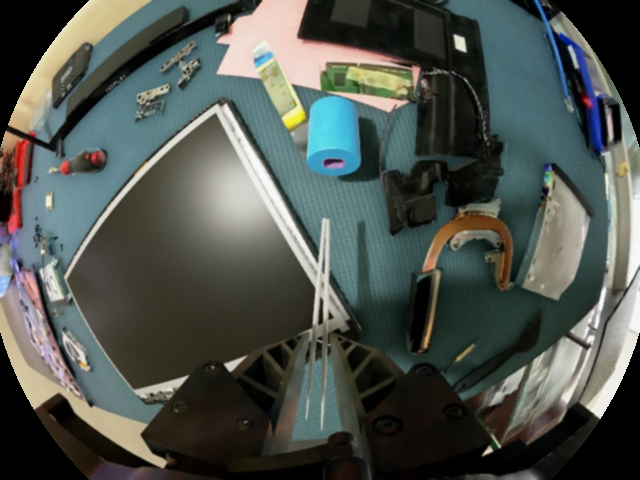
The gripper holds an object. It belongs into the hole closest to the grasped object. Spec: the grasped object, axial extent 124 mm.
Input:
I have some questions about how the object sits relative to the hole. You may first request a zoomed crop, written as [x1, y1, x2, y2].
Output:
[260, 120, 410, 270]
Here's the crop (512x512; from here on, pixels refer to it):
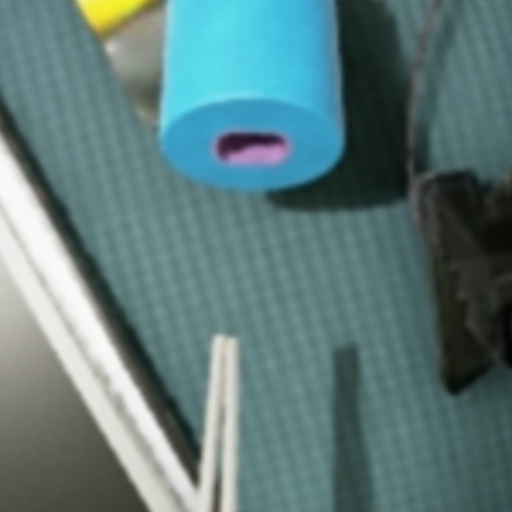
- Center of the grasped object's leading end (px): (226, 337)
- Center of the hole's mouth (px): (251, 148)
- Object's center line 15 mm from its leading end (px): (220, 440)
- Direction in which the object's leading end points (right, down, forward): [0.05, -1.00, 0.08]
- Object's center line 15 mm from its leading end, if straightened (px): (223, 439)
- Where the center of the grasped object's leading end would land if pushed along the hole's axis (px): (229, 158)
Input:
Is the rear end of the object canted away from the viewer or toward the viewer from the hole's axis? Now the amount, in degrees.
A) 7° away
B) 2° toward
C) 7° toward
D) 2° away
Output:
A
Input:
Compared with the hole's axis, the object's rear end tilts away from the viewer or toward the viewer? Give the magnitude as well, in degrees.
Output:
7° away
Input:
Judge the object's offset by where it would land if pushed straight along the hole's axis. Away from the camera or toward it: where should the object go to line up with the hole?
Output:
Toward it
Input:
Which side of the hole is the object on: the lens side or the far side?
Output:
the far side
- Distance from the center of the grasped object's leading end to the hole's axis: 4.8 mm
